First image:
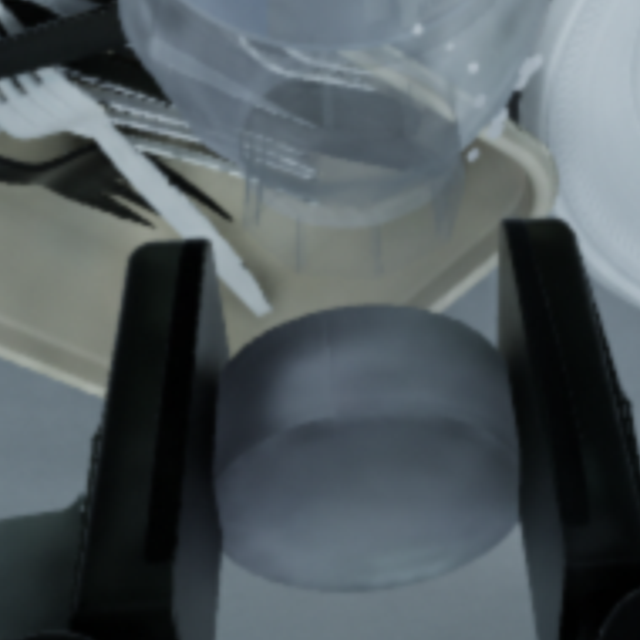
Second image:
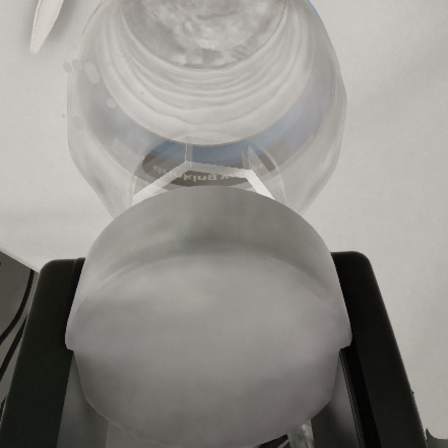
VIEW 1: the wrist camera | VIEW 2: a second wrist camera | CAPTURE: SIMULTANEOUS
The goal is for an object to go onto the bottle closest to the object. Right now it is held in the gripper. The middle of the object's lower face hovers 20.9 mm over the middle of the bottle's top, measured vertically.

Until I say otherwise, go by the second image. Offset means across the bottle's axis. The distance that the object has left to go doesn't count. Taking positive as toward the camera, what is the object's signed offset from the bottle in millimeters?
+5 mm
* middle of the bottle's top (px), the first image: (352, 206)
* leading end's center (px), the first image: (362, 399)
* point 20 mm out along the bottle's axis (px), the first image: (362, 357)
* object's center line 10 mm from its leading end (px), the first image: (368, 492)
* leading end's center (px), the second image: (208, 293)
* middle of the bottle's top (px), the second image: (207, 233)
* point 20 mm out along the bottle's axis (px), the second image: (207, 323)
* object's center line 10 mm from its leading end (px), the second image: (208, 353)
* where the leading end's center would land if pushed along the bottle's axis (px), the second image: (208, 202)
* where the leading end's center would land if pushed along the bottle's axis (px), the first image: (352, 240)
